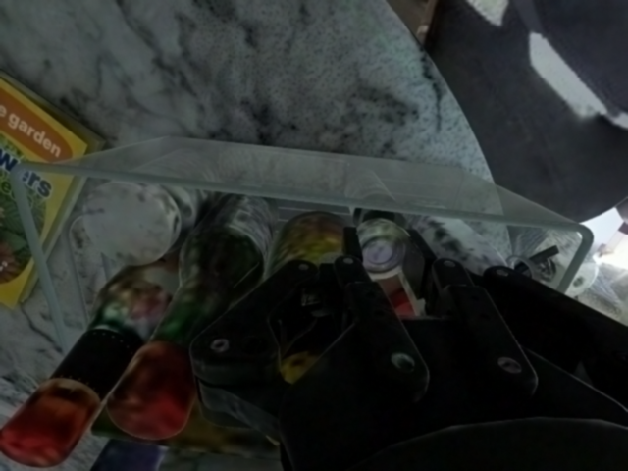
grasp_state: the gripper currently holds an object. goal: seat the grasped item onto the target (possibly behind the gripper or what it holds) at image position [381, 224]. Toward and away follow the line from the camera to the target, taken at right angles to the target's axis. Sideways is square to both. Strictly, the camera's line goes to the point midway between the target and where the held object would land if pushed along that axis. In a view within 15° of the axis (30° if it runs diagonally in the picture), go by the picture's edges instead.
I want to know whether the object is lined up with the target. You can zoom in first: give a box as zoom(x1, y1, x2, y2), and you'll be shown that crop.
zoom(310, 180, 420, 290)
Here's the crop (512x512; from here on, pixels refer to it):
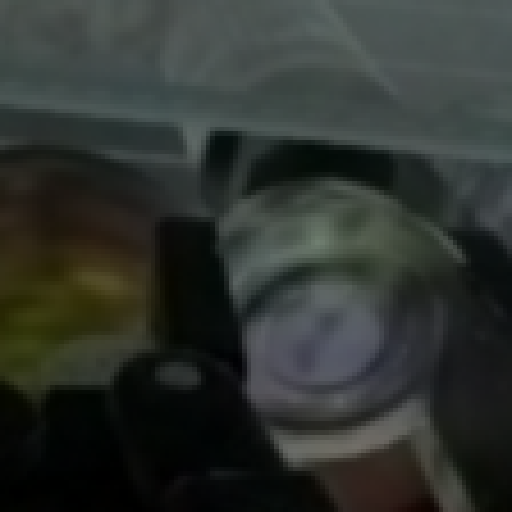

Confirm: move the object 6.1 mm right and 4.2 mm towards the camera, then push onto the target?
No. Swing the object's back end 5° right and 6° towards the camera, pivoting on its leading end. Then make that move, and push it straight on.

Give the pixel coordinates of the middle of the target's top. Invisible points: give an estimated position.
[331, 208]

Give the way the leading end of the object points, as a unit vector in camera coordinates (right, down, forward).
[0.02, -0.54, 0.84]

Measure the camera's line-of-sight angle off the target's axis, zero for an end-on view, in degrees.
26

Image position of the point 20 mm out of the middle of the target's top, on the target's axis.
[367, 278]

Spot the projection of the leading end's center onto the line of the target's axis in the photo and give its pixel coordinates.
[342, 230]
